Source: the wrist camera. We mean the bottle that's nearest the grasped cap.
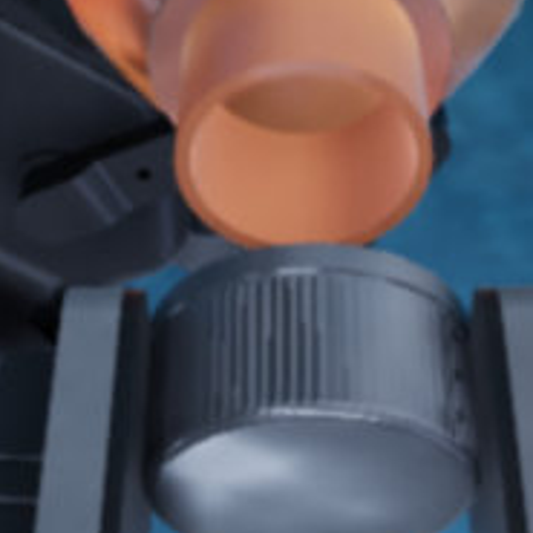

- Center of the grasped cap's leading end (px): [309, 337]
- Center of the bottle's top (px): [303, 163]
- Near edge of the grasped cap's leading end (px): [306, 241]
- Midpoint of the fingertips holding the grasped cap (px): [310, 402]
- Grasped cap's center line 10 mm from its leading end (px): [310, 429]
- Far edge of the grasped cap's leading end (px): [312, 419]
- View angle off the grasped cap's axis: 56°
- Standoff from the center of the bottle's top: 14.4 mm
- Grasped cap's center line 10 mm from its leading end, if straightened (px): [312, 419]
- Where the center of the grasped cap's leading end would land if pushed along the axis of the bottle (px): [306, 233]

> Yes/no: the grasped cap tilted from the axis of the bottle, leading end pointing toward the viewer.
Yes

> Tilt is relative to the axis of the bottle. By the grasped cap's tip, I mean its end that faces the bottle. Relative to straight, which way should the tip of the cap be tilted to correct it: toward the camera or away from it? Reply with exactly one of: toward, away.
away

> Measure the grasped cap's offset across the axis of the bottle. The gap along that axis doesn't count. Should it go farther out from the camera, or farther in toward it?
Farther in toward the camera, 9.3 mm.
